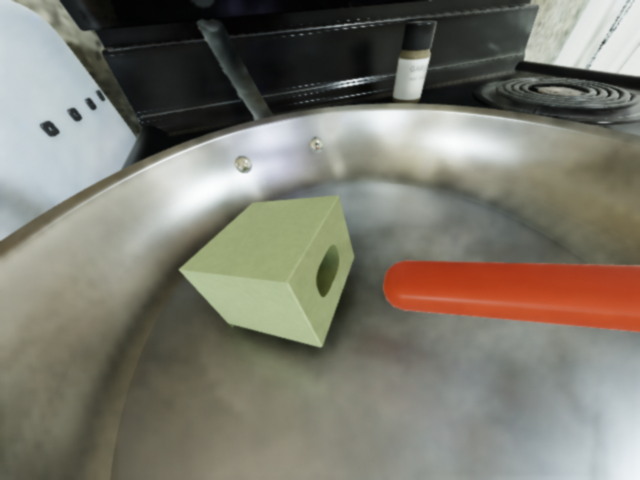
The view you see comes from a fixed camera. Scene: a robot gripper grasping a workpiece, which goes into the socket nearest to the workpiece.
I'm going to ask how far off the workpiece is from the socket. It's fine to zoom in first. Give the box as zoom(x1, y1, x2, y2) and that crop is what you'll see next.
zoom(240, 140, 580, 480)
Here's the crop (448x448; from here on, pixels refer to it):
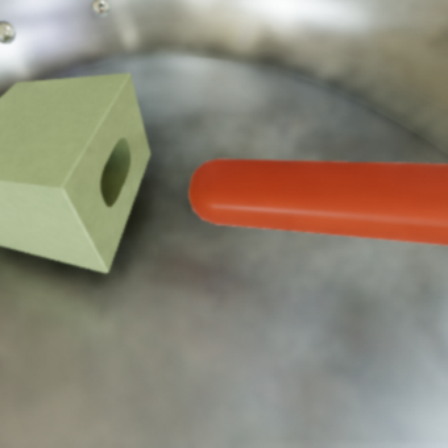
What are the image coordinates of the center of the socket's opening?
(117,170)
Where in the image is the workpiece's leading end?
(191,188)
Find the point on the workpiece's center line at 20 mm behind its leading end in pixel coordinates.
(289,193)
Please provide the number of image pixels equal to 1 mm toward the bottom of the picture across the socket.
3.6
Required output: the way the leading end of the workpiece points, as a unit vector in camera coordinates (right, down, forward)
[-0.88, 0.03, 0.47]
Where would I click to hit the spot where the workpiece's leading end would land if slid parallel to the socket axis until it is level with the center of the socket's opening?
(114,180)
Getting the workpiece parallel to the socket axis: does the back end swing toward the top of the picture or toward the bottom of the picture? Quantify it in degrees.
2° down
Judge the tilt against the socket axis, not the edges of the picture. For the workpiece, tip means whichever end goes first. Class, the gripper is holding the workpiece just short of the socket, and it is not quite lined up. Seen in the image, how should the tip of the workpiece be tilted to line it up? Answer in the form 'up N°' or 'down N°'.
up 2°
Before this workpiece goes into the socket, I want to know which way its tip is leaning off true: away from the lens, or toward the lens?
Away from the lens
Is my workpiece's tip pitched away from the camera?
Yes.
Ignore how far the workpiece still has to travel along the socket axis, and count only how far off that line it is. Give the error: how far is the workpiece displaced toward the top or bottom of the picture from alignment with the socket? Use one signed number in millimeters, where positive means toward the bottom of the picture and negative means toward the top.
+2.8 mm
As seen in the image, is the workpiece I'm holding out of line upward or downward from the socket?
downward
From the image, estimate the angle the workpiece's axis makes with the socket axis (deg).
3
